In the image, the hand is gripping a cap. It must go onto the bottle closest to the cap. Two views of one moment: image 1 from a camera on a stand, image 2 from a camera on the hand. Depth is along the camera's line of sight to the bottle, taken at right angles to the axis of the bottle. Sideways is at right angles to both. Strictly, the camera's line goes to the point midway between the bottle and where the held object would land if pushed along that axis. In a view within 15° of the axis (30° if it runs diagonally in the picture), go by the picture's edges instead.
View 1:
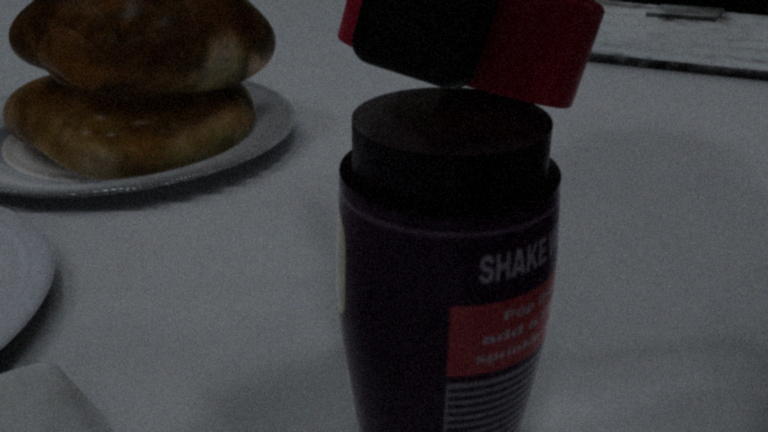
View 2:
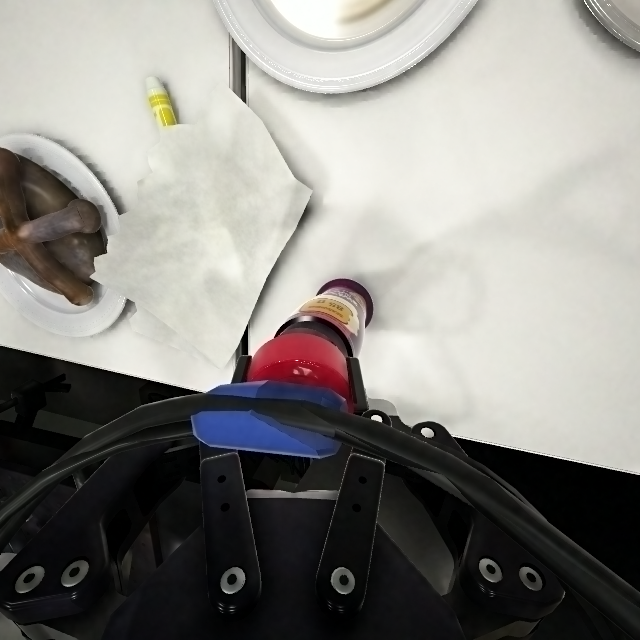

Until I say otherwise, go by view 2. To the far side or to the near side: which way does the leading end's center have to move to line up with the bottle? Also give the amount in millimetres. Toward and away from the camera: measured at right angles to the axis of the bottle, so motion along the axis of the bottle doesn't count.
0.1 mm to the near side
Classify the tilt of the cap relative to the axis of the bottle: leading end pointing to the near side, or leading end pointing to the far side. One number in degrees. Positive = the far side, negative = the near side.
-2
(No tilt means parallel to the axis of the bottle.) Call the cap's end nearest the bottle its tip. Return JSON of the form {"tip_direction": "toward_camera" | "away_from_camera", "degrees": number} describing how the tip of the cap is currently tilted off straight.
{"tip_direction": "toward_camera", "degrees": 2}
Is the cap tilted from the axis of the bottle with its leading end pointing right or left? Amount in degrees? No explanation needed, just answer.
19° left
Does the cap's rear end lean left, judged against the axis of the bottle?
no
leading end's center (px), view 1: (453, 71)
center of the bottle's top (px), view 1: (451, 117)
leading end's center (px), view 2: (299, 374)
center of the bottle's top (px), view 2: (305, 365)
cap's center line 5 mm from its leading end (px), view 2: (299, 380)
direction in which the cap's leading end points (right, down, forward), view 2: [-0.01, -0.51, 0.86]
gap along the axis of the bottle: 10.0 mm
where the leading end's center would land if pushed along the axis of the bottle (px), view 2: (305, 365)
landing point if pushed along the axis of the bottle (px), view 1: (451, 117)
